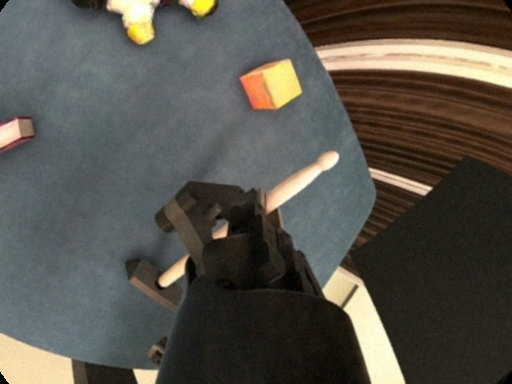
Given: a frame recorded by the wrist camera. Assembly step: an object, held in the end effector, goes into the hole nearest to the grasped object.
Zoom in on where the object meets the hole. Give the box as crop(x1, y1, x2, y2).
crop(90, 220, 190, 320)
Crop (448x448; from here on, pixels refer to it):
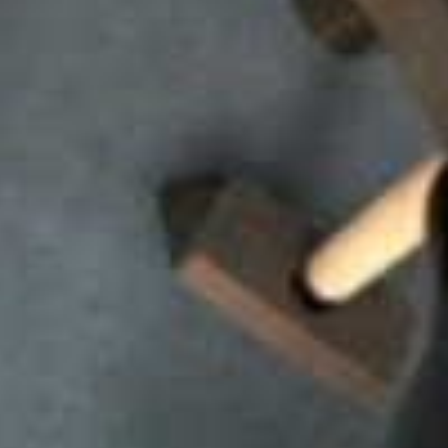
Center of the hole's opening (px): (313, 287)
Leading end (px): (325, 279)
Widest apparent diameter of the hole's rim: 58 px
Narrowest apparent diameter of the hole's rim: 42 px
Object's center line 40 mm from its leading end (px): (403, 223)
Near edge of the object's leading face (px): (310, 289)
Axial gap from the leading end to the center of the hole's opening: 0.9 mm
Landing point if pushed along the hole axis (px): (323, 280)
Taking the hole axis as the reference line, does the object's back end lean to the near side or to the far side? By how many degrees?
Near side, 1.6°
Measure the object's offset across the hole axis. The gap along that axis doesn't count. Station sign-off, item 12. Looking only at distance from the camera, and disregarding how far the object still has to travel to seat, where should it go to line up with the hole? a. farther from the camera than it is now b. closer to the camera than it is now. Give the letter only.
b
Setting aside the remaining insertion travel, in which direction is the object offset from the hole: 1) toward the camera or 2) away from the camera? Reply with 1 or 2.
2
